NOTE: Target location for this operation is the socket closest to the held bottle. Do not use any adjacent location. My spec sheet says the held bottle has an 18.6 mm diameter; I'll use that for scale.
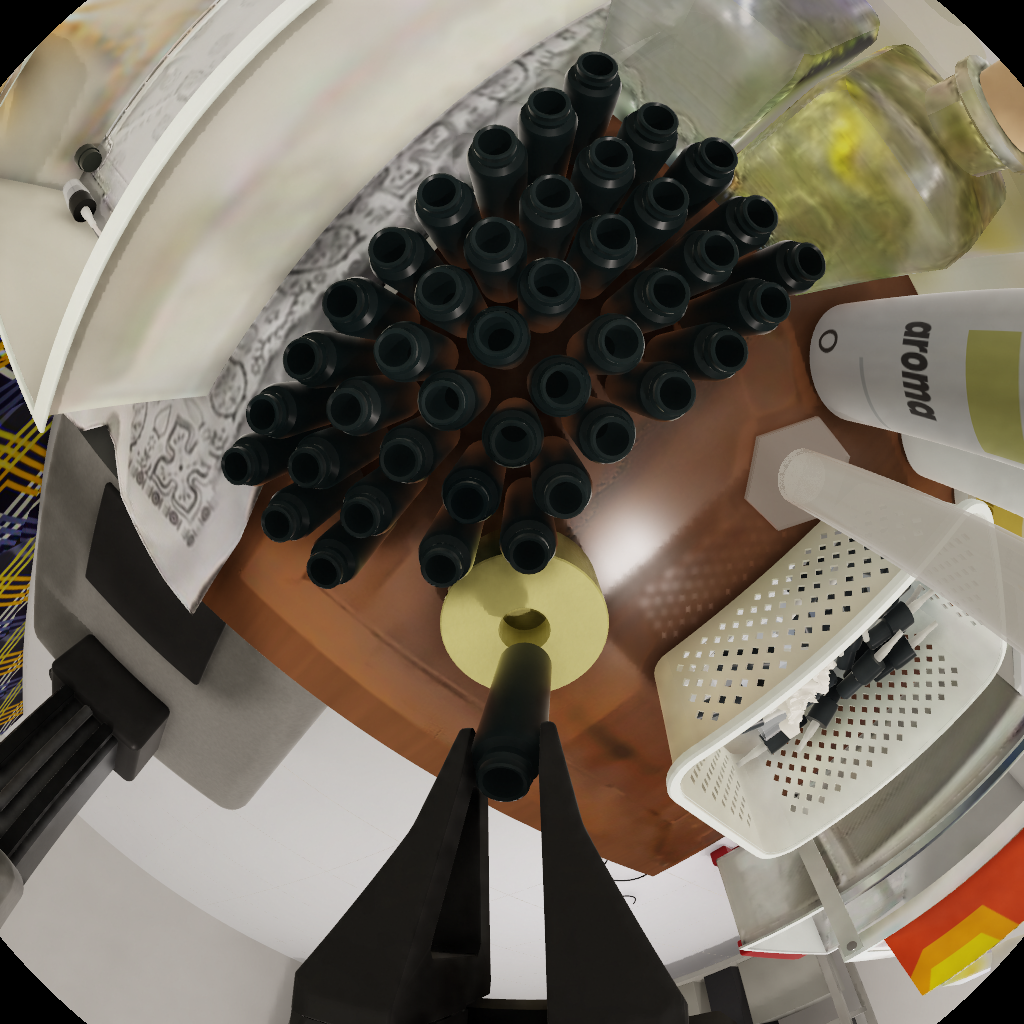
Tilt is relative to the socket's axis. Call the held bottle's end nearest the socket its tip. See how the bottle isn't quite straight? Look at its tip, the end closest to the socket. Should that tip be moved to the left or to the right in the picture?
Left

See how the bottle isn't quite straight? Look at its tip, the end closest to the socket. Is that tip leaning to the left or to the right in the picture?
Right

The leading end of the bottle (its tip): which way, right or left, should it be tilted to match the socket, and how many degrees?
Left, 5°

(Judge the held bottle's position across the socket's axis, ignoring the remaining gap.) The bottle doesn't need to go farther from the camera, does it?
Yes, it does.

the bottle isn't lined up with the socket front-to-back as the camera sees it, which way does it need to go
back, away from the camera

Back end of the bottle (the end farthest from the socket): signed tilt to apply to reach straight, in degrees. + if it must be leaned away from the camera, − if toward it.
10°

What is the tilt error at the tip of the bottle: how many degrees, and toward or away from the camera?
10° away from the camera
